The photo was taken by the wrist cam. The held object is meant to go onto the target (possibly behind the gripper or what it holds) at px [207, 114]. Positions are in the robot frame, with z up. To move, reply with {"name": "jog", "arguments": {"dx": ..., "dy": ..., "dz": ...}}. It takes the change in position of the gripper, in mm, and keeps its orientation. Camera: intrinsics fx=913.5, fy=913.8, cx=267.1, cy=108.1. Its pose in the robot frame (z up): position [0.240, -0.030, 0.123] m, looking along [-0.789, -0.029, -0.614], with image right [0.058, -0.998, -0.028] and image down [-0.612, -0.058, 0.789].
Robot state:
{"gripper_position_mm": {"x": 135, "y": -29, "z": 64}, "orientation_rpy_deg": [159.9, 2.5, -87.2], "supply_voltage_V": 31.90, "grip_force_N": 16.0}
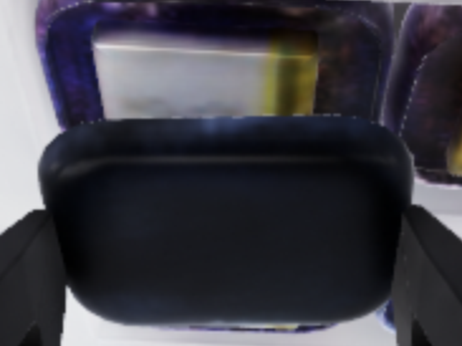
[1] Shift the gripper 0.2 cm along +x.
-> {"name": "jog", "arguments": {"dx": 2, "dy": 0, "dz": 0}}
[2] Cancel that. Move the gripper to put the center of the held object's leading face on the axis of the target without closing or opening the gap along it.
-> {"name": "jog", "arguments": {"dx": 3, "dy": 4, "dz": 0}}
